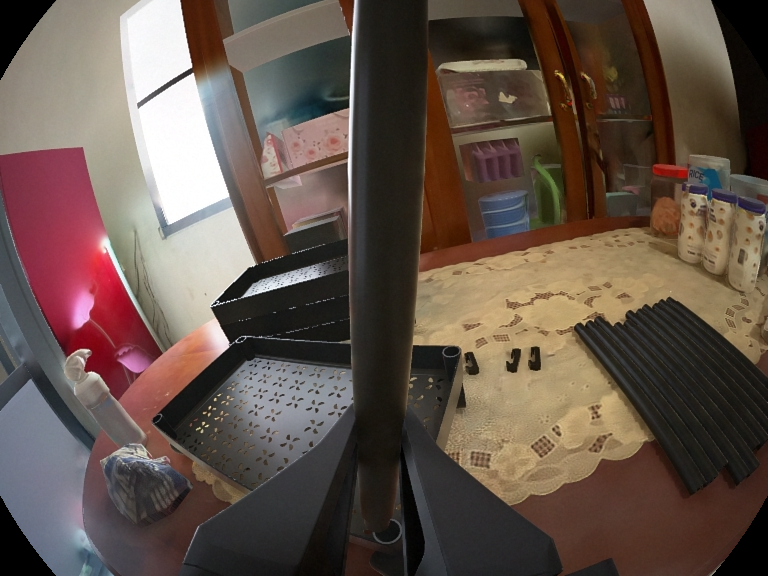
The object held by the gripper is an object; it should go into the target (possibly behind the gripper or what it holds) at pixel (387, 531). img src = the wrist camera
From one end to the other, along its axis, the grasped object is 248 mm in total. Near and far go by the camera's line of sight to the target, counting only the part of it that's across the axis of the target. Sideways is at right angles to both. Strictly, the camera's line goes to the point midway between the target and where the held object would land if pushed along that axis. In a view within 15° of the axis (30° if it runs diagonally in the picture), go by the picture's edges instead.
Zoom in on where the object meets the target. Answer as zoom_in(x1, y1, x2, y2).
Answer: zoom_in(330, 470, 430, 570)
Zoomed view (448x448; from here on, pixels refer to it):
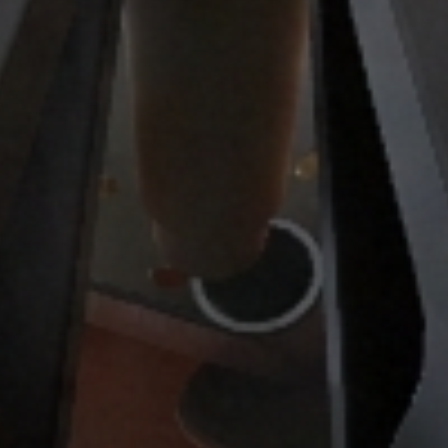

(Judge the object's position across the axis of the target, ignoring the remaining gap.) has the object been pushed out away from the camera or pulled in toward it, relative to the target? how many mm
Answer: pushed out away from the camera, 3 mm

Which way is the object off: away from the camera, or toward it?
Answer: away

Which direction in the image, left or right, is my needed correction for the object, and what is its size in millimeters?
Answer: Right, 2 mm

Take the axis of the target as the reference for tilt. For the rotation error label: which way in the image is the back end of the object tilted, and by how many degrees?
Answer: Right, 13°
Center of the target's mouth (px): (257, 273)
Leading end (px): (210, 234)
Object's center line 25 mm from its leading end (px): (212, 154)
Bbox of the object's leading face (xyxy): [155, 188, 266, 281]
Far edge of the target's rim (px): (227, 237)
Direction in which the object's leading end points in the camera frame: [-0.03, 0.92, 0.39]
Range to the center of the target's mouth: 19.0 cm
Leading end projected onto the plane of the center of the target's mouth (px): (233, 262)
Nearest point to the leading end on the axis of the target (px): (235, 246)
